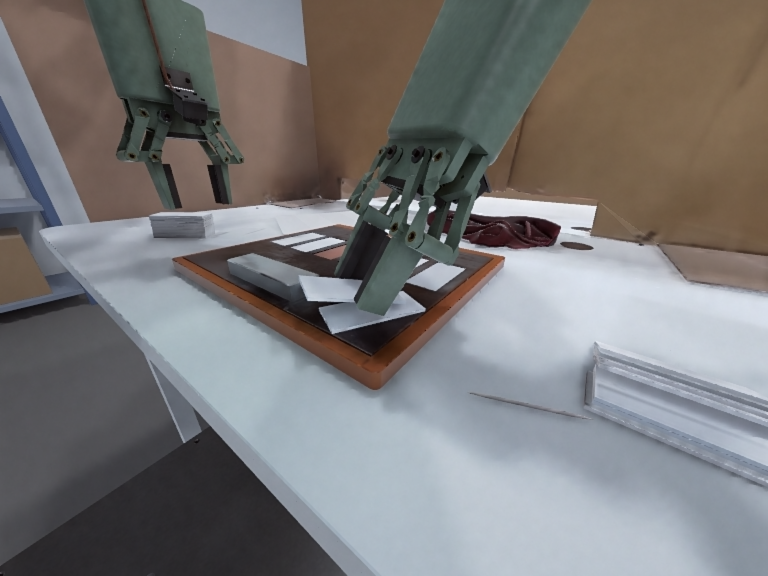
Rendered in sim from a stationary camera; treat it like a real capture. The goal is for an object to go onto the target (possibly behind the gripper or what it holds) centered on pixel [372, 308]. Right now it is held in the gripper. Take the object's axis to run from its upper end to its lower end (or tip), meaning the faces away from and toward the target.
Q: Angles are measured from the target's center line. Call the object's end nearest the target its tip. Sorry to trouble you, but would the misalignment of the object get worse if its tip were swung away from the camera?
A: No
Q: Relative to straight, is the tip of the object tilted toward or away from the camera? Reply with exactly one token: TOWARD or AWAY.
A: TOWARD
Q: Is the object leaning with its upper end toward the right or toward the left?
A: Its upper end is leaning toward the right.
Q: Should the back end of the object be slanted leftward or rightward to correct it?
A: It should be slanted leftward.
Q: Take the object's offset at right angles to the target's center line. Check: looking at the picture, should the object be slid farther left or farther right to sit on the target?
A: Farther right
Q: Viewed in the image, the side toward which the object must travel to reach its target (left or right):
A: Right
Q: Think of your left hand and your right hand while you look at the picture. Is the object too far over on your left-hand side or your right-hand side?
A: It's too far over on the left-hand side.
